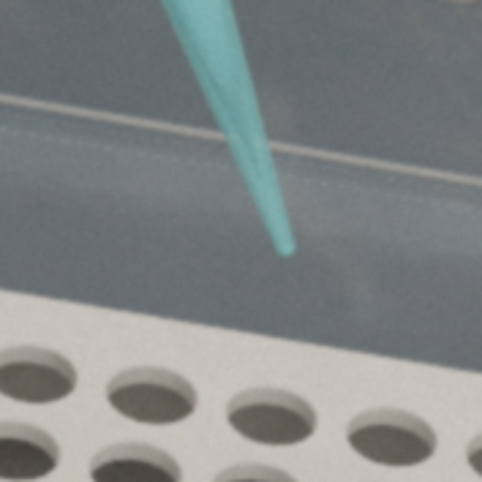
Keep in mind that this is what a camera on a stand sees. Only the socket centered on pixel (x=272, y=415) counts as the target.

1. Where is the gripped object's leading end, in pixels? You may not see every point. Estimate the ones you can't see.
(286, 249)
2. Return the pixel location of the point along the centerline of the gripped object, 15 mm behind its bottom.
(235, 110)
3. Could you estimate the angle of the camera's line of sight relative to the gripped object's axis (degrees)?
57
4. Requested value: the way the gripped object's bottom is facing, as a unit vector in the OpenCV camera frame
[0.27, 0.79, 0.54]
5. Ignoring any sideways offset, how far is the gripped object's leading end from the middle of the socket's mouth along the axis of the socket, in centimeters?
1.34 cm
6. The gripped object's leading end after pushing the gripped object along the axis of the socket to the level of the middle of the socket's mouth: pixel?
(266, 370)
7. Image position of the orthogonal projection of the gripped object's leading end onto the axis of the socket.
(292, 294)
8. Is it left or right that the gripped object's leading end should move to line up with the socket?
right
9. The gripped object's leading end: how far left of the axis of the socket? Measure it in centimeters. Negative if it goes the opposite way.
+0.11
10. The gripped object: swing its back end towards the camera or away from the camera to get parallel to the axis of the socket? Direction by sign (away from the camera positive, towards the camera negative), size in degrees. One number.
0
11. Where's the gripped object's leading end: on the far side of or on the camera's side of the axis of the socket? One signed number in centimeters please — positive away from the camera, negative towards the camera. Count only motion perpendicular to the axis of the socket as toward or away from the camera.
+0.60
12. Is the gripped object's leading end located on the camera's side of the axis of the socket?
no
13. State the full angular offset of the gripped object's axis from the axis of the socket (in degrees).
24
